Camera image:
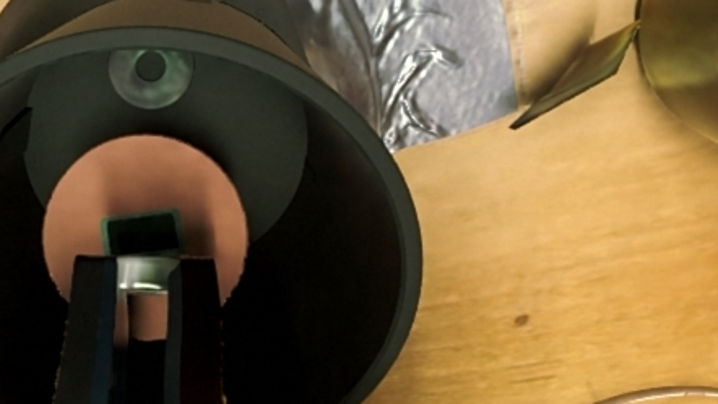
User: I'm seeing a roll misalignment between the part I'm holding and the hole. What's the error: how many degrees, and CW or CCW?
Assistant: 10° CW
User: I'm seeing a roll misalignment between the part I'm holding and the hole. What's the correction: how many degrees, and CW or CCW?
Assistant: 10° CCW
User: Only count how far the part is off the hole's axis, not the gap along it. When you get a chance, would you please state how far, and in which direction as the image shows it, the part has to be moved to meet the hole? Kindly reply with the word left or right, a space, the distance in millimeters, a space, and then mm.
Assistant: left 2.8 mm
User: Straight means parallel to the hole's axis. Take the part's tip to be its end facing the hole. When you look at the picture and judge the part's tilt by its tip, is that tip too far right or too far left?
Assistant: The tip is too far left.
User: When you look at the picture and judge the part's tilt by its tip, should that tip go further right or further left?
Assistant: The tip should go further right.
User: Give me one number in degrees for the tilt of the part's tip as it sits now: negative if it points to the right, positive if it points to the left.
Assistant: +3°
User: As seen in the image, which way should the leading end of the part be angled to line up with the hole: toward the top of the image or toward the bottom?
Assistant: top
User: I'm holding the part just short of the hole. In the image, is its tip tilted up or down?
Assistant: Down
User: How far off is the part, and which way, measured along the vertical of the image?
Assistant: 8.6 mm toward the bottom
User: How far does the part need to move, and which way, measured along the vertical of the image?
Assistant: 8.6 mm toward the top
